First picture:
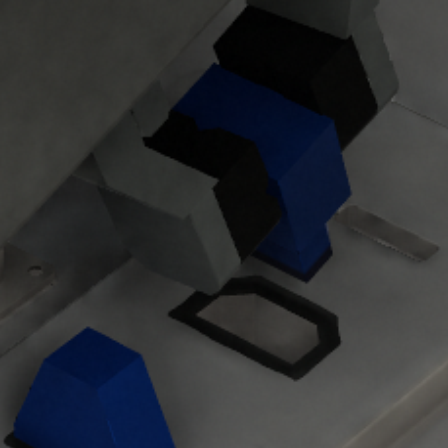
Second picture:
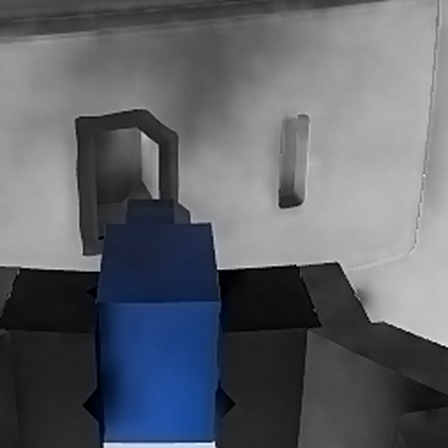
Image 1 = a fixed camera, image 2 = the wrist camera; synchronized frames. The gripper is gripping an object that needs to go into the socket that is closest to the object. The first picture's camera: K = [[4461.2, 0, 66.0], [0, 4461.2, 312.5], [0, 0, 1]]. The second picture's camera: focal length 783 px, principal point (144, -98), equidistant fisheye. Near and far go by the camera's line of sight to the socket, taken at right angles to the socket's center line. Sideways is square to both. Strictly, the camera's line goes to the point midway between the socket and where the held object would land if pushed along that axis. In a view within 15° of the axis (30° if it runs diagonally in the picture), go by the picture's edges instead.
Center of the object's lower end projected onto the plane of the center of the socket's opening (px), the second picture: (129, 198)
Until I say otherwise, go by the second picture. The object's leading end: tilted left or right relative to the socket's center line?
Right
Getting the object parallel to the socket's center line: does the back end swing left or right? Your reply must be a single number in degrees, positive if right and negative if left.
15
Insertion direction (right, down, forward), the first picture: [0.03, 0.78, 0.63]
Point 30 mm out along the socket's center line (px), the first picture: (264, 152)
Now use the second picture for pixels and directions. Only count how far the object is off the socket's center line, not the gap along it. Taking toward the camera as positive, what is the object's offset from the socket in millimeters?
-2.3 mm
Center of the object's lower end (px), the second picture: (158, 251)
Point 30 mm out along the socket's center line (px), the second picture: (192, 295)
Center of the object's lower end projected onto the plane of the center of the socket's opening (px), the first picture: (278, 328)
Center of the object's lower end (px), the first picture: (278, 240)
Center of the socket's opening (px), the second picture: (128, 184)
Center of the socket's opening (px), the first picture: (264, 321)
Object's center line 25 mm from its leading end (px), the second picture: (159, 373)
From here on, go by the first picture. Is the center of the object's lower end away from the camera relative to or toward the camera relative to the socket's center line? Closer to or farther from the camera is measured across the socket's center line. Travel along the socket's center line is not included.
Toward
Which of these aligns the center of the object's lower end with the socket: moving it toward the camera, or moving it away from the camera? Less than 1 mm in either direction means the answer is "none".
Away
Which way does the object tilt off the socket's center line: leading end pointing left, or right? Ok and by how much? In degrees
Right, 10 degrees
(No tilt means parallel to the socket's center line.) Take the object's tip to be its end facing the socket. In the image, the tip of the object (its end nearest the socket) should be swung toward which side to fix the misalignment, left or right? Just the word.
left
